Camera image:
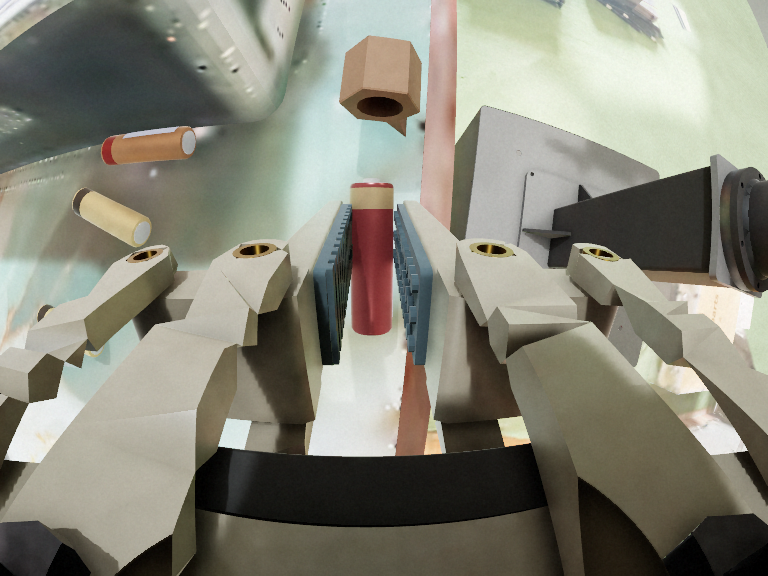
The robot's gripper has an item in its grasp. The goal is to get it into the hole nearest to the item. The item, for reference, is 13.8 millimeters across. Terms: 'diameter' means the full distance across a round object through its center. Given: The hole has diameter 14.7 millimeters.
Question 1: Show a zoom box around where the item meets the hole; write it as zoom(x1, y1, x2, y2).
zoom(260, 20, 580, 340)
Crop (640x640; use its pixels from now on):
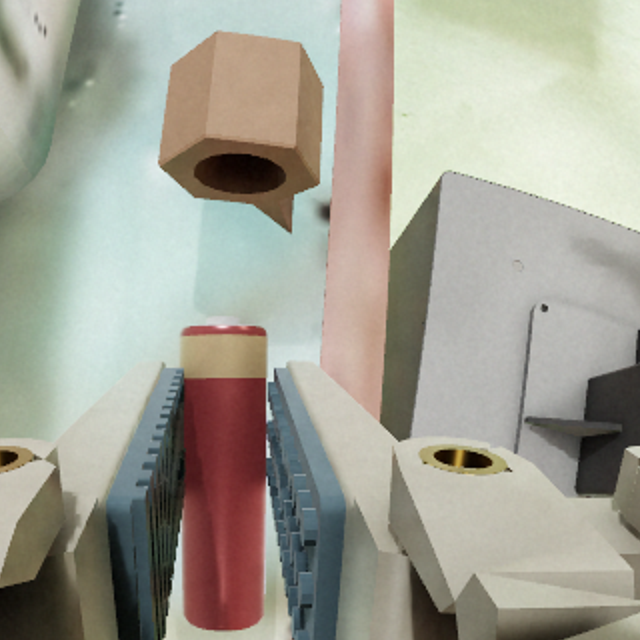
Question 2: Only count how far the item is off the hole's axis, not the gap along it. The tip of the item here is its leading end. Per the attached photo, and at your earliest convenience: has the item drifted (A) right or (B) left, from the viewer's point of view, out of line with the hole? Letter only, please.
B
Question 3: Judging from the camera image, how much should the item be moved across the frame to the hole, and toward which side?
0.8 mm toward the right
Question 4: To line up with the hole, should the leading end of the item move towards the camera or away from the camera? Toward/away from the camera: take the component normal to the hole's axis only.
towards
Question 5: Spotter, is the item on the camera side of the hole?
No
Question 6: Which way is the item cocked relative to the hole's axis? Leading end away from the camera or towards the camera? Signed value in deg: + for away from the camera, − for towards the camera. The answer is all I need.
-10
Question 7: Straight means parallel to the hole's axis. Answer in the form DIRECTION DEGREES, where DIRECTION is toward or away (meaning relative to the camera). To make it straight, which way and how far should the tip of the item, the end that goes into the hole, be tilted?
away 10
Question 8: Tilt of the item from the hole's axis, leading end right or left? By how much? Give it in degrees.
4° left
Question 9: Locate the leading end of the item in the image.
(223, 317)
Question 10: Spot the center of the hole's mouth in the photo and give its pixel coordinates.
(239, 174)
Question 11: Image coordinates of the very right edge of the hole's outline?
(286, 178)
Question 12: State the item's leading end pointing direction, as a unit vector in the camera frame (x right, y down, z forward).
[0.00, -0.97, -0.24]
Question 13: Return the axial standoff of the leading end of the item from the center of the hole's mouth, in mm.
23.7
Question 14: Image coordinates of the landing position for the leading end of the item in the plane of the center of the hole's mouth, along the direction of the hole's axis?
(233, 184)
